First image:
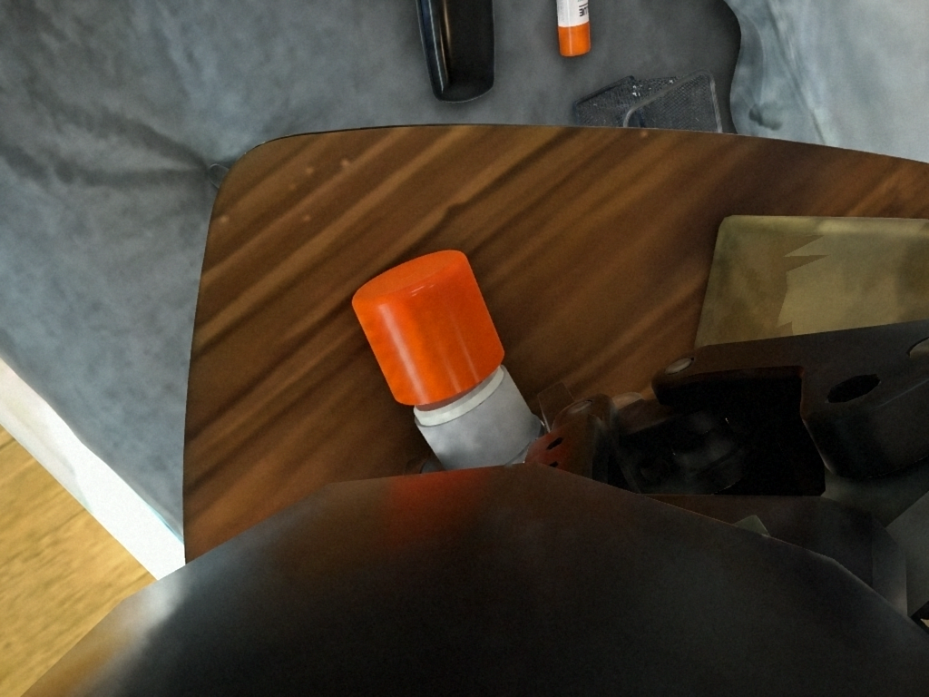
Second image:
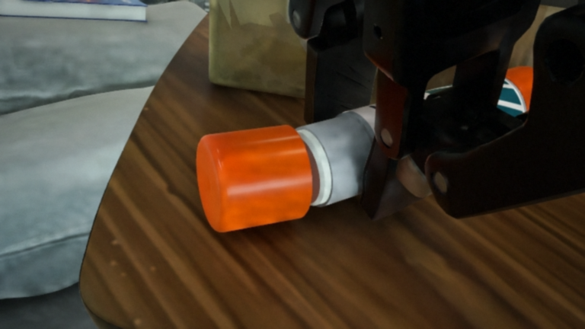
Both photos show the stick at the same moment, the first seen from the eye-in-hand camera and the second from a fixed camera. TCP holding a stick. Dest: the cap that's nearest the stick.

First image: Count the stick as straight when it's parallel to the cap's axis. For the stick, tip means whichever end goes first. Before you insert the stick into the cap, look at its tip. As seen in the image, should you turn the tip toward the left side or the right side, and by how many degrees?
The right side, 8 degrees
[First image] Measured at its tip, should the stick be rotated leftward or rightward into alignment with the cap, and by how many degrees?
Rightward, 8°
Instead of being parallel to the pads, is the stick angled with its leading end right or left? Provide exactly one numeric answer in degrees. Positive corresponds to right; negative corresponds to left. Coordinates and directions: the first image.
-1
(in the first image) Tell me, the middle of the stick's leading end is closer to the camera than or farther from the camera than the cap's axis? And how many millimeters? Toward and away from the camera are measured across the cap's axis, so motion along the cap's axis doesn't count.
0.1 mm closer
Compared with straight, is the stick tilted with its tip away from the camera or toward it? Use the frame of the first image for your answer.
It's tilted with its tip away from the camera.
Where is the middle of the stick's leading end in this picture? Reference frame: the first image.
(453,383)
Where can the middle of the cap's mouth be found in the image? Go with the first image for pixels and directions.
(449,373)
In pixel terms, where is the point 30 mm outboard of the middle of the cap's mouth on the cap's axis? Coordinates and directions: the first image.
(495,479)
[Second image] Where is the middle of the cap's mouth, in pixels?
(292,171)
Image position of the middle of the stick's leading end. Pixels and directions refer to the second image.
(300,169)
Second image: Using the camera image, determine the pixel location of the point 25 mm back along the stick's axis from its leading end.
(368,149)
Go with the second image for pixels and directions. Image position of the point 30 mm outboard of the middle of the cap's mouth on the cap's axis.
(380,157)
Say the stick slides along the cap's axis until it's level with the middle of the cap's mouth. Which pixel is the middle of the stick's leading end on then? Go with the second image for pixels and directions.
(292,171)
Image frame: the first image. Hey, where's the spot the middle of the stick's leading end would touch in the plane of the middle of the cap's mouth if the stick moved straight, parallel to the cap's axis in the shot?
(449,373)
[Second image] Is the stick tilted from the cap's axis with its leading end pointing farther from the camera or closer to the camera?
Closer
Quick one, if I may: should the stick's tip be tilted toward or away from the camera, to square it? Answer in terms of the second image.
Away
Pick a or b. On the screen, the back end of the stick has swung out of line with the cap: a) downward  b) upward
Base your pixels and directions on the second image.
b
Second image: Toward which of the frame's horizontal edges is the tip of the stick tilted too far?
Toward the bottom edge
